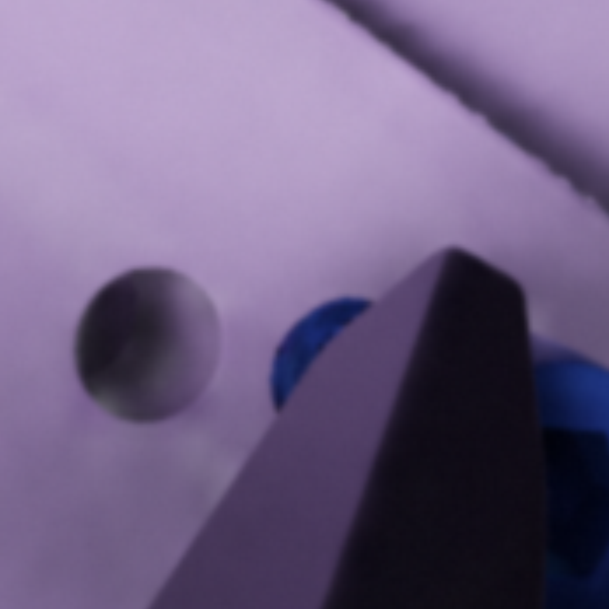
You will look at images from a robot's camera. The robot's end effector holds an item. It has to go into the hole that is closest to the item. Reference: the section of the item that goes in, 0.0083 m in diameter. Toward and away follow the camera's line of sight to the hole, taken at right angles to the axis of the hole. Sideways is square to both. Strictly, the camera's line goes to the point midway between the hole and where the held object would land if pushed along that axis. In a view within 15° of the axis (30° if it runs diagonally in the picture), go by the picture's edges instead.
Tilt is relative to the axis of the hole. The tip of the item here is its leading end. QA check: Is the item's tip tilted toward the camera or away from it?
The tip is tilted 4° away from the camera.
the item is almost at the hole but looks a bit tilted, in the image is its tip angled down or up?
its tip is angled up.
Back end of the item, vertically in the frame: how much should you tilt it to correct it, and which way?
3°, up
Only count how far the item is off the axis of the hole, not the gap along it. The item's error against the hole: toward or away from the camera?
Away
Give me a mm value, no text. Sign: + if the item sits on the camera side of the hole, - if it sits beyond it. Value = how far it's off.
-1.1
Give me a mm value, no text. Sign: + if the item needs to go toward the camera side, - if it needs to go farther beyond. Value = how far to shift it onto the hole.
1.1
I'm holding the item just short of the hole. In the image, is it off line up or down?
up
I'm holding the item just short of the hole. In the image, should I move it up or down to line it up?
down
